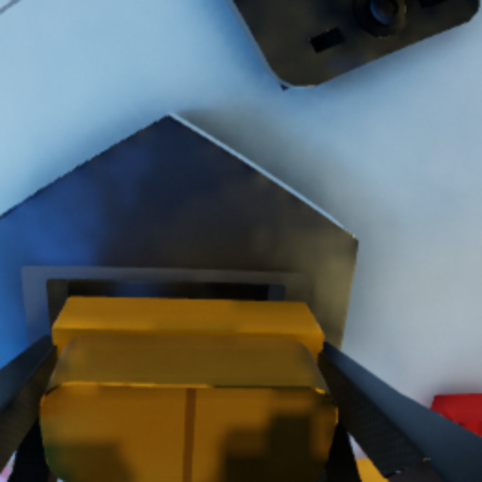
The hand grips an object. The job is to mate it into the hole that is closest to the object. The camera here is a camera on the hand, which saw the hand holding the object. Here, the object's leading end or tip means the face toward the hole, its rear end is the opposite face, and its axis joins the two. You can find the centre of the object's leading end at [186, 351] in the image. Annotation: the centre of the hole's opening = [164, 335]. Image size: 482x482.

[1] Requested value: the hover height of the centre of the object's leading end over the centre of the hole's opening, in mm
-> 3.2

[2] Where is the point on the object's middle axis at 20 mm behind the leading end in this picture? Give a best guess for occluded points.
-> [187, 392]

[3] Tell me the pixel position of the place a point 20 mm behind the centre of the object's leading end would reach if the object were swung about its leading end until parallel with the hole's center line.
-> [186, 393]

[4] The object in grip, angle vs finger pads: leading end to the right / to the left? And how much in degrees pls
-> 0.6° right

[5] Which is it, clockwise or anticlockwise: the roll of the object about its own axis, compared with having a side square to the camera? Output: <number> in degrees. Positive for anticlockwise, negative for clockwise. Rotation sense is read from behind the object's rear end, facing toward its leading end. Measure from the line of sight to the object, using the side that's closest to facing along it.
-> -3.4

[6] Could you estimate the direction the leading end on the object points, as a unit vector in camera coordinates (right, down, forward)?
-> [0.00, -0.42, 0.91]

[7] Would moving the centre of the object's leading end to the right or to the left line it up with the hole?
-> Left

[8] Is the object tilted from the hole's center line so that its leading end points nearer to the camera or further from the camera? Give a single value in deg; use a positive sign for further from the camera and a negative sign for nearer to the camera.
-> 0.5

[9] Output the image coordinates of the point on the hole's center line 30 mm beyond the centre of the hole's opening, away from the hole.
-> [158, 398]

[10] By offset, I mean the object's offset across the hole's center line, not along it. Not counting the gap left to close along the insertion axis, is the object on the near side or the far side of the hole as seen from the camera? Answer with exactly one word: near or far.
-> far

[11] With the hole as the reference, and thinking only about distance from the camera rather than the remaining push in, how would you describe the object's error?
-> Further from the camera than the target

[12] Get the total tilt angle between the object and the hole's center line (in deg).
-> 0.9
